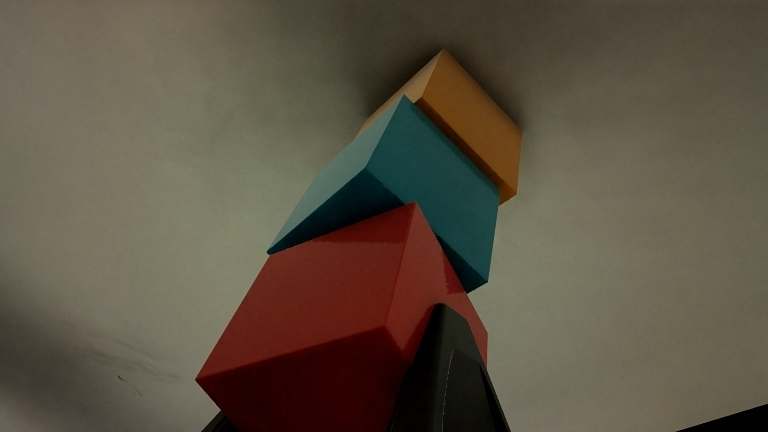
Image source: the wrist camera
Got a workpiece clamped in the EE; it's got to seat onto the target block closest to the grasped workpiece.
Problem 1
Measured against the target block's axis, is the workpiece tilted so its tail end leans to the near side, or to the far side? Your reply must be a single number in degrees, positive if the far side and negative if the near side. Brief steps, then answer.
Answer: Leading end at (379, 294)
30 mm back along its center line: (351, 390)
If it were straight, that would be at (342, 396)
The difference has a component of 8.6 px to the near side
At about 2.96 px/mm, that's 8.6 / 2.96 = 2.9 mm
Its tail end leans asin(2.9 / 30) = 6° that way, so its leading end points to the far side
Answer: -6
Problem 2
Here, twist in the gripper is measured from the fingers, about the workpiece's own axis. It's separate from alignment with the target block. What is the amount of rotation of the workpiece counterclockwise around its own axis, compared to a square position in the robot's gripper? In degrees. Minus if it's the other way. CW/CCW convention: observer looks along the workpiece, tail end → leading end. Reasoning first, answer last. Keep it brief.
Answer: Across its leading end, its midline runs from (311, 314) to (454, 270)
Square in the fingers, that would run from (313, 317) to (452, 267)
So it's rolled about 2° clockwise
Answer: -2
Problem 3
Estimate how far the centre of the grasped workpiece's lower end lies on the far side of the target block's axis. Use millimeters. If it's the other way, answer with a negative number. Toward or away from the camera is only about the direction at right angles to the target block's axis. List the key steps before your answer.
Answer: Leading end at (379, 294), target block at (372, 267)
Gap along the axis ≈ 4.0 mm
Pushed straight on, it lands at (383, 282)
Its miss has a component of 10.9 px to the far side
Scale that way ≈ 2.94 px/mm
Offset = 10.9 / 2.94 = 3.7 mm
Answer: 3.7
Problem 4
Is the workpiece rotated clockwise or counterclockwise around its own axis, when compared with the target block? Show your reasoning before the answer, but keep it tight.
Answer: Across its leading end, its midline runs from (311, 314) to (454, 270)
Matched to the target block, that would run from (327, 331) to (438, 250)
So it's rolled about 18° clockwise
Answer: Clockwise
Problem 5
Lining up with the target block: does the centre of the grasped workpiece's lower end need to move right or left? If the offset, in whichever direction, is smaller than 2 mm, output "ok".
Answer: Left
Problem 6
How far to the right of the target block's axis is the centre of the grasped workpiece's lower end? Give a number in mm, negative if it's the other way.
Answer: 3.9
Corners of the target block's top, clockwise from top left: (264, 252), (365, 166), (490, 282), (377, 346)
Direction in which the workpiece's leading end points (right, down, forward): [0.17, -0.51, 0.84]
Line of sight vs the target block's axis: 44°
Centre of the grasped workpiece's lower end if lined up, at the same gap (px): (367, 277)
